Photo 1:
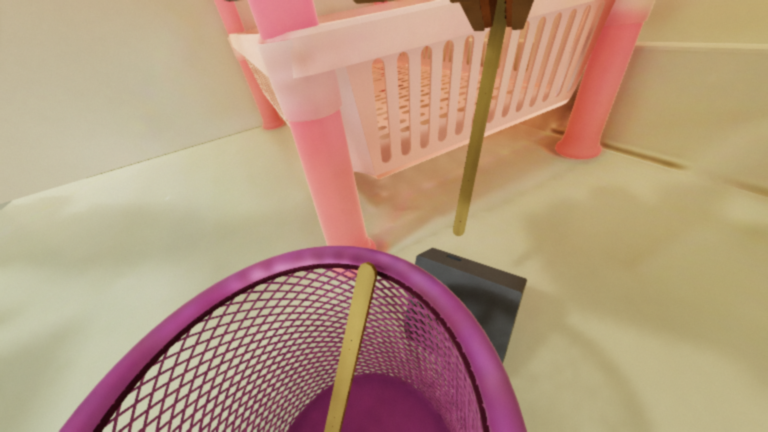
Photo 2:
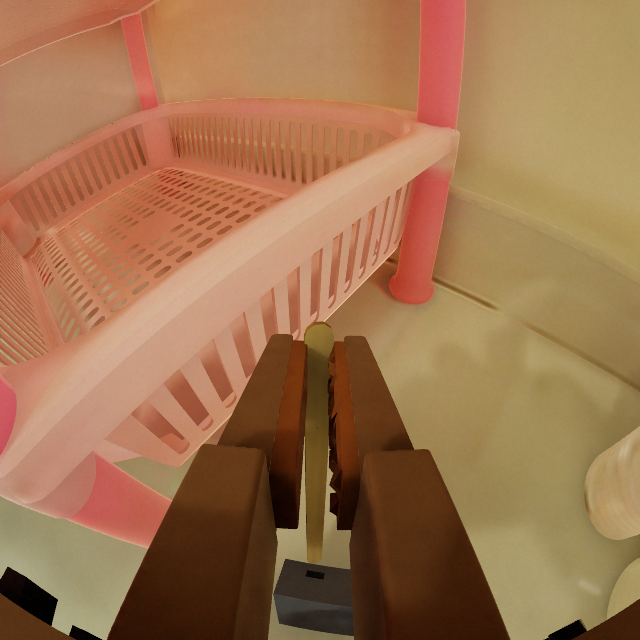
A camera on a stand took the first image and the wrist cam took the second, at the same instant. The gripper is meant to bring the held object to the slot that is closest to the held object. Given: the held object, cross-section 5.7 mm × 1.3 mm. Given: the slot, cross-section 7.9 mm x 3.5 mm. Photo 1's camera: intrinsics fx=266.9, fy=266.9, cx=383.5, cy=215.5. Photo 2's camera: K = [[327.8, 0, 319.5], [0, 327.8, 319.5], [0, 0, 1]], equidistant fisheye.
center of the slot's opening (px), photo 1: [453, 258]
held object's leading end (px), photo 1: [457, 235]
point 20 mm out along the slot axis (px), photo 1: [461, 221]
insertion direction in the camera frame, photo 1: [-0.15, 0.97, 0.22]
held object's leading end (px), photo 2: [314, 561]
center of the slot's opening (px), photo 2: [315, 574]
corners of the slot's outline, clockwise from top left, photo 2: [306, 570], [324, 573], [323, 579], [305, 576]
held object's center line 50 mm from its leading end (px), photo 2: [315, 498]
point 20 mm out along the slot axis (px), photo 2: [316, 552]
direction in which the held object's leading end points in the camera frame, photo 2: [-0.02, 0.91, 0.42]
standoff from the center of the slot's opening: 12.2 mm
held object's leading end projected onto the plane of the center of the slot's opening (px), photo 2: [313, 574]
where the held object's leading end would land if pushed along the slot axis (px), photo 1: [452, 257]
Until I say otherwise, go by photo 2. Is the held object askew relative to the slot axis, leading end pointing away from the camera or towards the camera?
away
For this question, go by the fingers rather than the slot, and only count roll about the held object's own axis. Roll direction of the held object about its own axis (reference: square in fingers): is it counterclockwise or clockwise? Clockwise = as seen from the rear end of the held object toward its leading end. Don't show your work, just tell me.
counterclockwise
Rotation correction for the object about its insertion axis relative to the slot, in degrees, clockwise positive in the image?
+21
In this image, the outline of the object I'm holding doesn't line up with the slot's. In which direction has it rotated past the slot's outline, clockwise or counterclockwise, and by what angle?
Counterclockwise, 21°.
